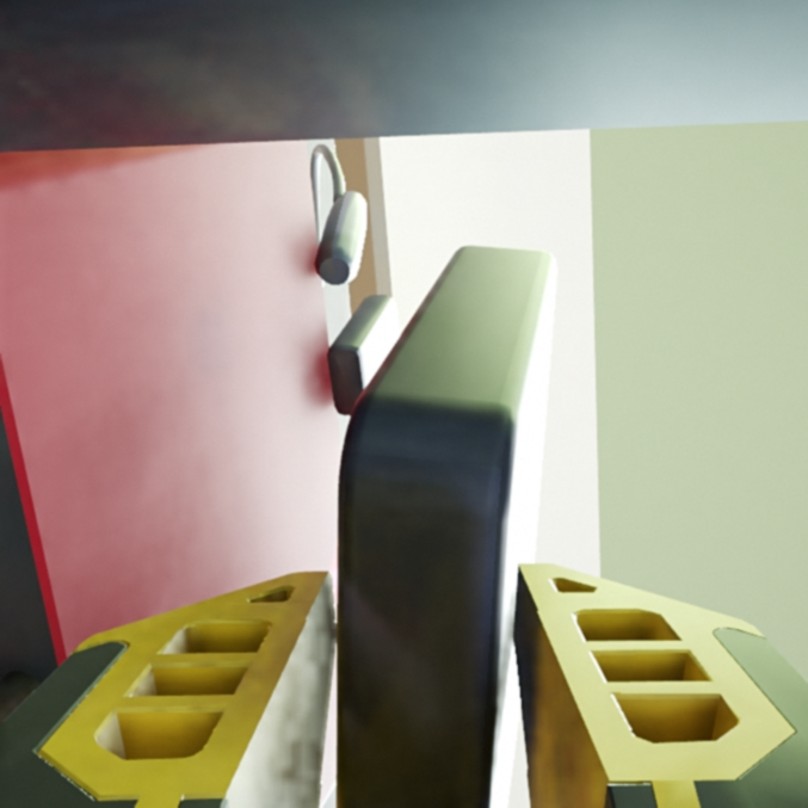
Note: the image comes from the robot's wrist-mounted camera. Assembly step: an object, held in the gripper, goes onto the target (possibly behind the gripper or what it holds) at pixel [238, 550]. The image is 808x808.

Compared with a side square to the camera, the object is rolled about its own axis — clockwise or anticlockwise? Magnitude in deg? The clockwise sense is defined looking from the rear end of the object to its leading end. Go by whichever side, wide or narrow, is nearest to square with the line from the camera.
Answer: anticlockwise, 32 deg

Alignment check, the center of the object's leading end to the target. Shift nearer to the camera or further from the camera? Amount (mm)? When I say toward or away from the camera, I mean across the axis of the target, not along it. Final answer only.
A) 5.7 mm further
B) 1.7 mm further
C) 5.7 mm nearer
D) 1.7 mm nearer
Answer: A

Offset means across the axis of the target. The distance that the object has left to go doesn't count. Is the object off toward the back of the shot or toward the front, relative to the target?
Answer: Toward the front

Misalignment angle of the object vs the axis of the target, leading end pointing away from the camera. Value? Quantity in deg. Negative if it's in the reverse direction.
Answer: -12

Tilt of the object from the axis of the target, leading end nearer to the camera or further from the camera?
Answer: nearer

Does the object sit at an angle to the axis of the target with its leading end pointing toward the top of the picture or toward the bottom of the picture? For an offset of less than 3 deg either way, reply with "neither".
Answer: neither
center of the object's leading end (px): x=406, y=576
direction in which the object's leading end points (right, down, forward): [-0.99, -0.09, 0.12]
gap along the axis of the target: 37.9 mm
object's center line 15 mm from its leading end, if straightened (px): x=486, y=584
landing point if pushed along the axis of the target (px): x=223, y=555
